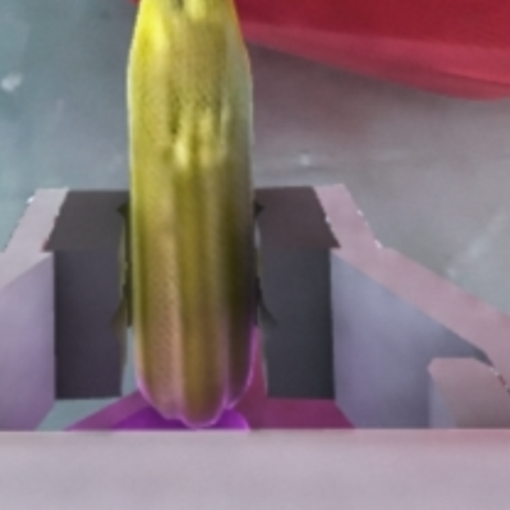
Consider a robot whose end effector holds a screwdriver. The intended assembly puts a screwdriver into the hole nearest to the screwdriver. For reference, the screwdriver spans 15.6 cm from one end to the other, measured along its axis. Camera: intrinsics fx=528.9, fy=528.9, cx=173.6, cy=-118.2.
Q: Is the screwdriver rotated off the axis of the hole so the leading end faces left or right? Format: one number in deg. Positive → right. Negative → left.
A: -4
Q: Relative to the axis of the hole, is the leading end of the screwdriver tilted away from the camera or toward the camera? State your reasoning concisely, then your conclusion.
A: If it were straight, the screwdriver would be seen about 67° from end-on
It's seen about 46° from end-on
Its rear end leans 67 - 46 = 21° toward the camera, so its leading end points away from the camera
Answer: away
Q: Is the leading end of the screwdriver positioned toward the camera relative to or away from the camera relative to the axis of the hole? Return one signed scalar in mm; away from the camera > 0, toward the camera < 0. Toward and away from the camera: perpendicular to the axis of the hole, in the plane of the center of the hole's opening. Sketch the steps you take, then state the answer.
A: Leading end at (193, 382), hole at (171, 446)
Gap along the axis ≈ 3.7 mm
Pushed straight in, it lands at (196, 415)
Its miss has a component of 26.4 px away from the camera
Scale that way ≈ 4.37 px/mm
Offset = 26.4 / 4.37 = 6.0 mm
Answer: 6.0
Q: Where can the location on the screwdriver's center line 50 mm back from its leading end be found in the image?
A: (184, 44)
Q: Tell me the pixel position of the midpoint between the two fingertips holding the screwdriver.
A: (190, 228)
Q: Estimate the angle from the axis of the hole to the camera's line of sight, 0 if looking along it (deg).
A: 64°
